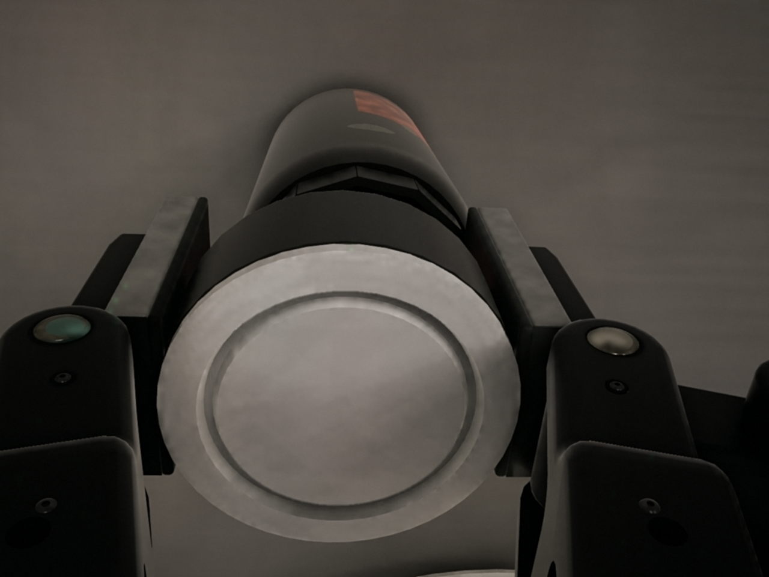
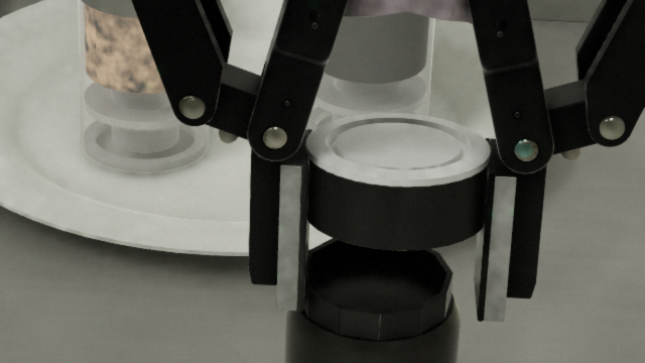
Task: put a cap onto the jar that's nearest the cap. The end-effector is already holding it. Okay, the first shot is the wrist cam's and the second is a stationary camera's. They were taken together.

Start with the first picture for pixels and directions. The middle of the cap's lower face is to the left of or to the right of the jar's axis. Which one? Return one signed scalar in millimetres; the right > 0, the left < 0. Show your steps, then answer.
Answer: Leading end at (339, 335), jar at (361, 291)
Gap along the axis ≈ 15.9 mm
Pushed straight on, it lands at (338, 290)
Its miss has a component of 23.1 px to the left
Scale that way ≈ 6.53 px/mm
Offset = 23.1 / 6.53 = 3.5 mm
So: -3.5
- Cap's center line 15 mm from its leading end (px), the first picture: (341, 405)
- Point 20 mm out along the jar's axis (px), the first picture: (367, 350)
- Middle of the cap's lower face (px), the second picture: (394, 213)
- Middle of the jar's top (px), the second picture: (375, 272)
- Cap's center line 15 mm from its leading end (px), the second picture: (398, 151)
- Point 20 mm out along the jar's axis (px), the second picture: (380, 196)
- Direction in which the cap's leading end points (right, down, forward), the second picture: [-0.03, 0.93, 0.38]
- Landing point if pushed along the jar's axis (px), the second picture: (391, 273)
